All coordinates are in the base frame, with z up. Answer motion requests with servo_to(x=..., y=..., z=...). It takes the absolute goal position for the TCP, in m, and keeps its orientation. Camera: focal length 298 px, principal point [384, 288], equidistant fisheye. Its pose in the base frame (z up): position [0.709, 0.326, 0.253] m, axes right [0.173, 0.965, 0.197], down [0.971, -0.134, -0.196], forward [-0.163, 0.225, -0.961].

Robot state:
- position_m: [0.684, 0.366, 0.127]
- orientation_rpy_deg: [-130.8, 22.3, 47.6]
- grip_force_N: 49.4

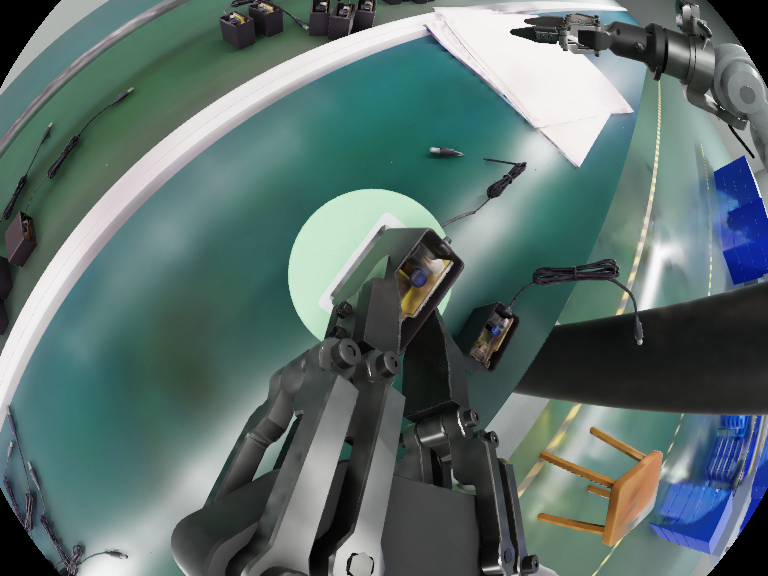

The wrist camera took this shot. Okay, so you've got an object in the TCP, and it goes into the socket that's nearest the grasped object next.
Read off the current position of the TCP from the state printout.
[0.684, 0.366, 0.127]

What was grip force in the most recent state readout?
49.4 N

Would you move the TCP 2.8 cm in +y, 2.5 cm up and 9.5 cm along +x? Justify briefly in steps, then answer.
Now at [0.684, 0.366, 0.127]
Move by [0.095, 0.028, 0.025]
x: 0.684 + 0.095 = 0.779
y: 0.366 + 0.028 = 0.394
z: 0.127 + 0.025 = 0.152
Answer: servo_to(x=0.779, y=0.394, z=0.152)
